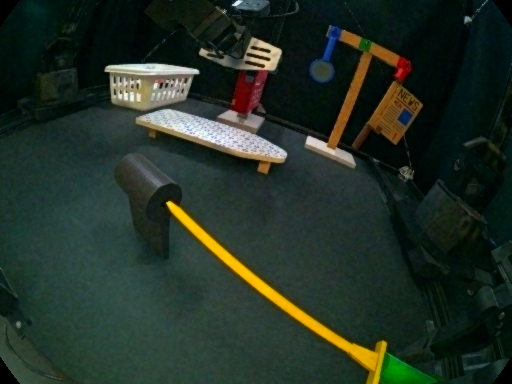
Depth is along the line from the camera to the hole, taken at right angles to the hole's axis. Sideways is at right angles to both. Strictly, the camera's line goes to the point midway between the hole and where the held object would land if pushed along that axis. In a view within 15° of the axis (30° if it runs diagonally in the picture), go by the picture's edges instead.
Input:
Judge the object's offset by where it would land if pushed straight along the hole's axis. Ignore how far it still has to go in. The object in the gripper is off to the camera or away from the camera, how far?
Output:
To the camera, 9 mm.
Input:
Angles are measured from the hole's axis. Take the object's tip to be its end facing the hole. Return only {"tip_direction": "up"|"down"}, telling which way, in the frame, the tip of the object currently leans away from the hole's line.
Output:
{"tip_direction": "up"}
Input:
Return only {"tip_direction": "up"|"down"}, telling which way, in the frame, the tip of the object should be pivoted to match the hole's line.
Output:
{"tip_direction": "down"}
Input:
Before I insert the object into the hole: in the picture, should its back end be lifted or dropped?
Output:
Lifted
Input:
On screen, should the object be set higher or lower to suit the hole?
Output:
lower
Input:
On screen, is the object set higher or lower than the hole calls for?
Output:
higher
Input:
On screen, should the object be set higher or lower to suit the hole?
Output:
lower
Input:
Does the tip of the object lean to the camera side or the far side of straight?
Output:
It leans to the camera side, by 8°.
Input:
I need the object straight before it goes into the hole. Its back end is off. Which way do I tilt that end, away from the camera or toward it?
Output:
Toward the camera.
